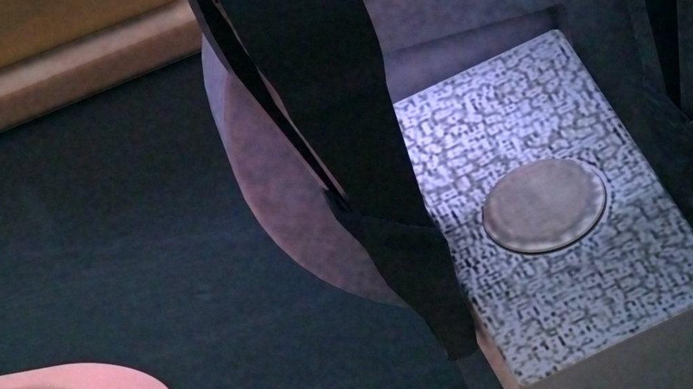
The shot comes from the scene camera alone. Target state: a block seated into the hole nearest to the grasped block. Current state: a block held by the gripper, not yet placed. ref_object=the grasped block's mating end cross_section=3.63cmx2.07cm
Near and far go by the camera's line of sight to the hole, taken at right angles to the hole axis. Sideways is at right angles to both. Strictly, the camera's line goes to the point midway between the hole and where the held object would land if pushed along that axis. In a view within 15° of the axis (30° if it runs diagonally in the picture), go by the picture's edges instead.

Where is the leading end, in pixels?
(474, 112)
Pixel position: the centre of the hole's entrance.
(465, 95)
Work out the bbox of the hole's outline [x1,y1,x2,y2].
[338, 2, 588, 188]
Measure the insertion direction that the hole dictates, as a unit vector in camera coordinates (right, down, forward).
[-0.16, -0.45, 0.88]
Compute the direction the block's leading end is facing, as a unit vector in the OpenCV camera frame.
[-0.32, -0.63, 0.71]
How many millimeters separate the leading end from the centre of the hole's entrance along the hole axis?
7.7 mm
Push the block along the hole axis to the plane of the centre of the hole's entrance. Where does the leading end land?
(464, 93)
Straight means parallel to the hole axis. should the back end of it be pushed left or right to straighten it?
left
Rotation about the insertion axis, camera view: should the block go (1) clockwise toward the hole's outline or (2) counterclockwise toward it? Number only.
1
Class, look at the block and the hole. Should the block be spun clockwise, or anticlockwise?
clockwise
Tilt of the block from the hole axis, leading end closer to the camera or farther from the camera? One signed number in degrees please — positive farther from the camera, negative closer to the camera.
-16.4
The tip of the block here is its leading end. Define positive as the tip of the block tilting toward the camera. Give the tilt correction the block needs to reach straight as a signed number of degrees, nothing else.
-16.4
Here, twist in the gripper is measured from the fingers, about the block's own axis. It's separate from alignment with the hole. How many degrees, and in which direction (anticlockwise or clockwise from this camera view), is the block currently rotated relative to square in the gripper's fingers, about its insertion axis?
7.6°, anticlockwise
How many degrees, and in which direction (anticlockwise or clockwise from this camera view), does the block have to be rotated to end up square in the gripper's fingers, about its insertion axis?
7.6°, clockwise
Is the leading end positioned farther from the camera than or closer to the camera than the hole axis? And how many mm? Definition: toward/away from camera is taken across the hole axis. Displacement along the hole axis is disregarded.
closer, 0.5 mm
